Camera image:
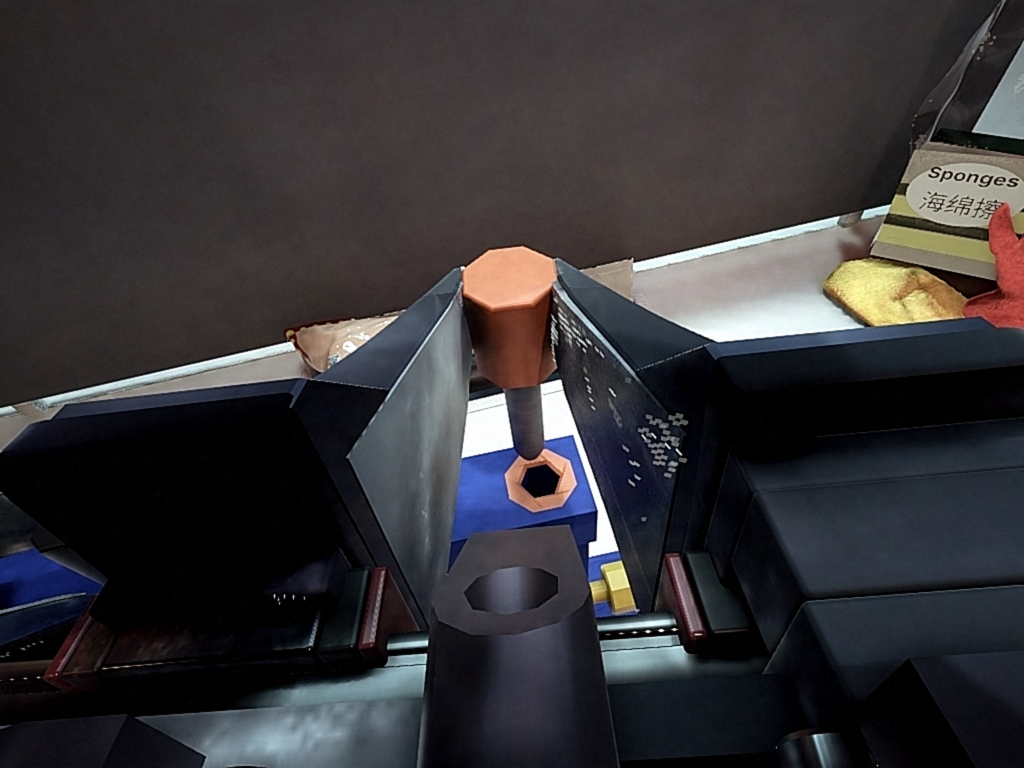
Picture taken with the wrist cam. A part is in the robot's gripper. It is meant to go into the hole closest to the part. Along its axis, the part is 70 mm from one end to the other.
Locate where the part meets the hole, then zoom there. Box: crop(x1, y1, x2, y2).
crop(450, 380, 610, 540)
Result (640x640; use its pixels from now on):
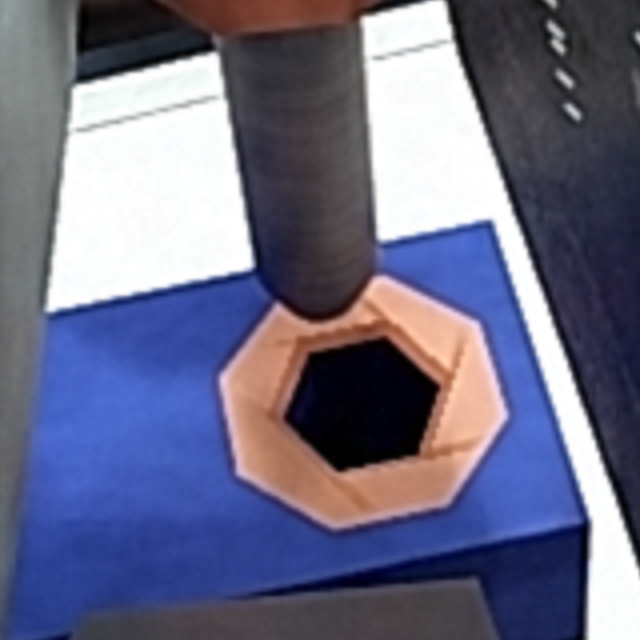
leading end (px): (320, 288)
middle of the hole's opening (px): (360, 396)
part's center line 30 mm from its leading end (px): (291, 55)
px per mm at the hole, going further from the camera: 10.7
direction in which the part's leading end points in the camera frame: [0.09, 0.63, 0.77]
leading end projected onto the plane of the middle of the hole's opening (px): (329, 353)

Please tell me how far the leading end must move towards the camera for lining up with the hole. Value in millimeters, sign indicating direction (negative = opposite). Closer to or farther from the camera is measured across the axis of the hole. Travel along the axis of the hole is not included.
4

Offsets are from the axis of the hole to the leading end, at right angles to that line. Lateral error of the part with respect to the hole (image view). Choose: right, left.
Left

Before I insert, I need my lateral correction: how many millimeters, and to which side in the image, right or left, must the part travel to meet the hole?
2 mm, right

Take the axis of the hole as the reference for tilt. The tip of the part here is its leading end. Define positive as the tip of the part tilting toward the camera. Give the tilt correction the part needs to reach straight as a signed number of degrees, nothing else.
3

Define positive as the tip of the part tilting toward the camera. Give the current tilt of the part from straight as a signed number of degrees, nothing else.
-3

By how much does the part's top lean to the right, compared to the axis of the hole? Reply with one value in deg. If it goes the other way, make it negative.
1
